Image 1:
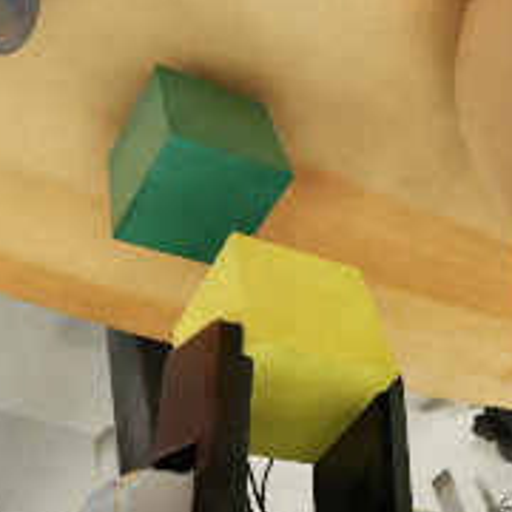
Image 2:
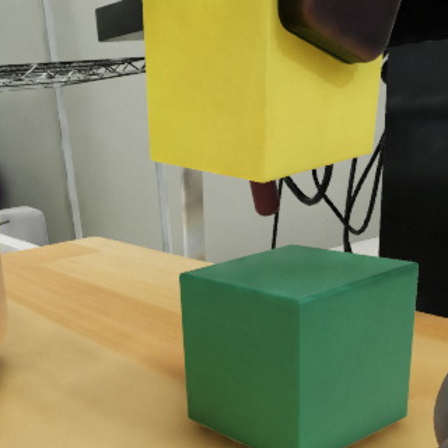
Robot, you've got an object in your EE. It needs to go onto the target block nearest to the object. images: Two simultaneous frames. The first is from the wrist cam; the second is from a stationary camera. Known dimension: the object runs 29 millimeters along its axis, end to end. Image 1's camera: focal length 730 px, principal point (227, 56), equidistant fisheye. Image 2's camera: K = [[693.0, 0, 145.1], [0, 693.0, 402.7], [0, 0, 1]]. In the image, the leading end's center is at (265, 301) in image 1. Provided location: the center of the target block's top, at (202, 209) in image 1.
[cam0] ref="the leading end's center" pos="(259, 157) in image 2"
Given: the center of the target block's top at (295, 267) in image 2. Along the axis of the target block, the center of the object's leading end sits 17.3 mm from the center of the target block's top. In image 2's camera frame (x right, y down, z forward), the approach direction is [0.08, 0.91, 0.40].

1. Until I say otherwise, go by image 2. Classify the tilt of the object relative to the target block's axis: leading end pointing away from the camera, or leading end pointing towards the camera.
Away

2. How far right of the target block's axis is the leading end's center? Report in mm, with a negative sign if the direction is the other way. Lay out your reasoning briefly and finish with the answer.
Leading end at (259, 157), target block at (295, 267)
Gap along the axis ≈ 17.3 mm
Pushed straight on, it lands at (260, 251)
Its miss has a component of 34.6 px left
Scale that way ≈ 5.55 px/mm
Offset = 34.6 / 5.55 = 6.2 mm
So: -6.2

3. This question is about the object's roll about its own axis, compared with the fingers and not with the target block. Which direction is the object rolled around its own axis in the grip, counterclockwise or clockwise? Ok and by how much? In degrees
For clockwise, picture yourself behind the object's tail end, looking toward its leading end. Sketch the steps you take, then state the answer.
Across its leading end, its midline runs from (205, 148) to (321, 168)
Square in the fingers, that would run from (207, 148) to (319, 168)
So it's rolled about 2° counterclockwise
So: 2° counterclockwise

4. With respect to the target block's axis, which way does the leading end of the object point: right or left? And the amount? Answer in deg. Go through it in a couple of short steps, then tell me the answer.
Leading end at (259, 157)
20 mm back along its center line: (262, 34)
If it were straight, that would be at (257, 34)
The difference has a component of 5.5 px right
At about 5.97 px/mm, that's 5.5 / 5.97 = 0.9 mm
Its tail end leans asin(0.9 / 20) = 3° that way, so its leading end points left
So: 3° left

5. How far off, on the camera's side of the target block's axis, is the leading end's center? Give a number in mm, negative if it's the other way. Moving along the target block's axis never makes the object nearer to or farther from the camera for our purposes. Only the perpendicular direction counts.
-14.2

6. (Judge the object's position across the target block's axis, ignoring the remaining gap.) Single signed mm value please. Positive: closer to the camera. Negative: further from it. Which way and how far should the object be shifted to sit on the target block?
14.2
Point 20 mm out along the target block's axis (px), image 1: (219, 277)
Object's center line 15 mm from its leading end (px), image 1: (276, 354)
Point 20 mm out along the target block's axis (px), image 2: (295, 145)
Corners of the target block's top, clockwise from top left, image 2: (175, 272), (291, 243), (422, 261), (300, 301)
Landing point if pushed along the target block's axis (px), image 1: (248, 244)

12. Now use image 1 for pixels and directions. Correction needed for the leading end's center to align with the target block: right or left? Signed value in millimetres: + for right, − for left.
-7.5

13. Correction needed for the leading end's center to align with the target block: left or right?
Left
